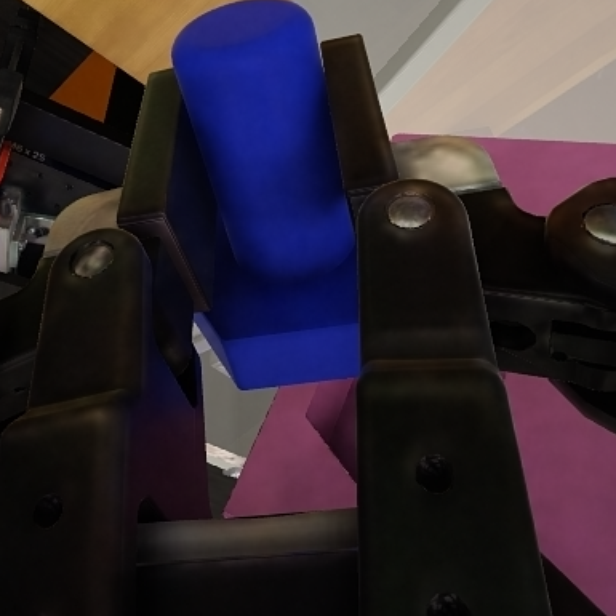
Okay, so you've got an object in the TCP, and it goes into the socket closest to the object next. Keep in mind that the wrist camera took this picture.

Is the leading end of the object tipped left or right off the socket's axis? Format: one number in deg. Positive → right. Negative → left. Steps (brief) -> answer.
Leading end at [307, 288]
50 mm back along its center line: [247, 61]
If it were straight, that would be at [191, 100]
The difference has a component of 68.9 px right
At about 6.5 px/mm, that's 68.9 / 6.5 = 10.6 mm
Its back end leans asin(10.6 / 50) = 12° that way, so its leading end points left
So: -12
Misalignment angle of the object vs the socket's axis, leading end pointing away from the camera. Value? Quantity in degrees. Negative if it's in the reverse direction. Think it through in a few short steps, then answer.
If it were straight, the object would be seen about 40° from end-on
It's seen about 45° from end-on
Its back end leans 45 - 40 = 5° away from the camera, so its leading end points towards the camera
So: -5
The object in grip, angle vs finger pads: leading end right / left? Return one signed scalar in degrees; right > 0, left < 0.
-1
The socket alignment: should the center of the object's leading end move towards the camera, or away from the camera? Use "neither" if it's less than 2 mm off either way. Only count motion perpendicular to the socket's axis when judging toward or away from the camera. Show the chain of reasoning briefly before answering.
Leading end at [307, 288], socket at [401, 394]
Gap along the axis ≈ 58.1 mm
Pushed straight in, it lands at [391, 424]
Its miss has a component of 20.4 px towards the camera
Scale that way ≈ 3.99 px/mm
Offset = 20.4 / 3.99 = 5.1 mm
So: away
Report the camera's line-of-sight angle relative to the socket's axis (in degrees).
30°
